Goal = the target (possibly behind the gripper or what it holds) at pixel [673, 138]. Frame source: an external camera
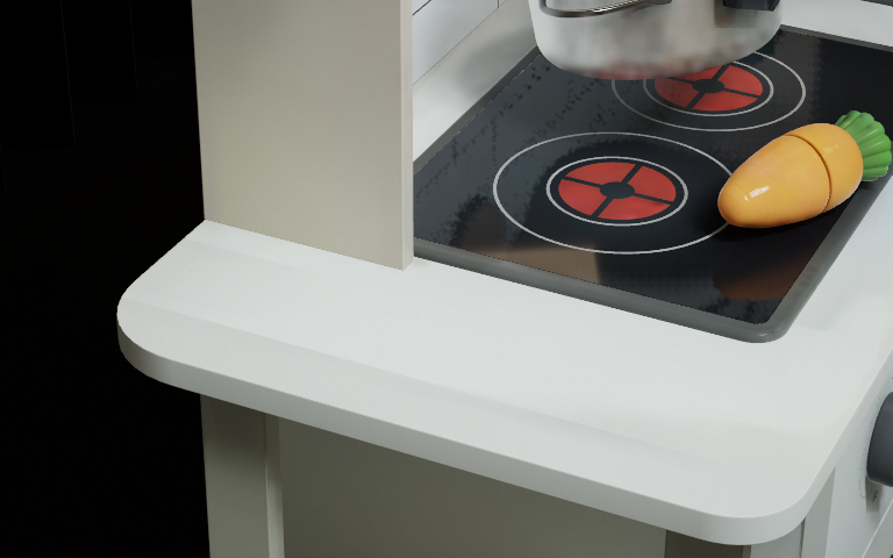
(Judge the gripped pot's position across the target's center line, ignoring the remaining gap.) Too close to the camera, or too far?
Too far.

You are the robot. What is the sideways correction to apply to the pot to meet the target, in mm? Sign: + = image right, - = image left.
+7.9 mm

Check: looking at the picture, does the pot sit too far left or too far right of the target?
Too far left

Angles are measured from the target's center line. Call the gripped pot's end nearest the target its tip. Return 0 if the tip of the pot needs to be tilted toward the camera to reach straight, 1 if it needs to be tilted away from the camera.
1

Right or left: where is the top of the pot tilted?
left

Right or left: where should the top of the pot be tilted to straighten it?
right
